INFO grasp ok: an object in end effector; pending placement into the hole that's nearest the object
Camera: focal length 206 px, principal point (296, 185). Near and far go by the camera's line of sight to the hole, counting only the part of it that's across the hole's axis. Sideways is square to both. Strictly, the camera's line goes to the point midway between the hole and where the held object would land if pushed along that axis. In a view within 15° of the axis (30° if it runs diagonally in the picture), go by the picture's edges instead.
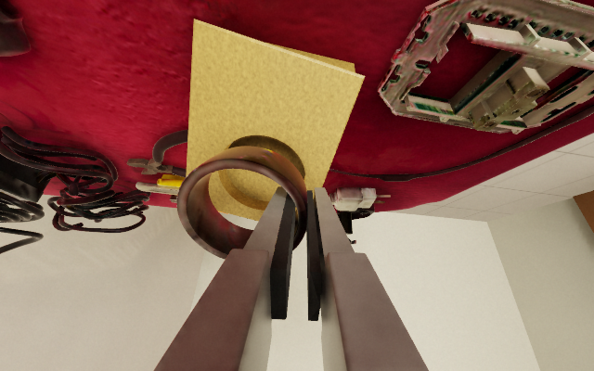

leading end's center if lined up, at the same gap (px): (250, 199)

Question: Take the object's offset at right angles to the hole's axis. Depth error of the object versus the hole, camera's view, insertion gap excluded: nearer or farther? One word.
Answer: nearer

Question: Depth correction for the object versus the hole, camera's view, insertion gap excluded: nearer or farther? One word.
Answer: farther

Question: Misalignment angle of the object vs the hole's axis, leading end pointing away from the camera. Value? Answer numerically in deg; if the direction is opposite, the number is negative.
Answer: 3
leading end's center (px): (253, 195)
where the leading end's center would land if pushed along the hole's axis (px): (264, 172)
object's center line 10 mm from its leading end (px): (247, 207)
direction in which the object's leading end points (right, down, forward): [0.03, -0.40, 0.92]
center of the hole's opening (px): (261, 175)
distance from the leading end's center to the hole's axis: 2.7 mm
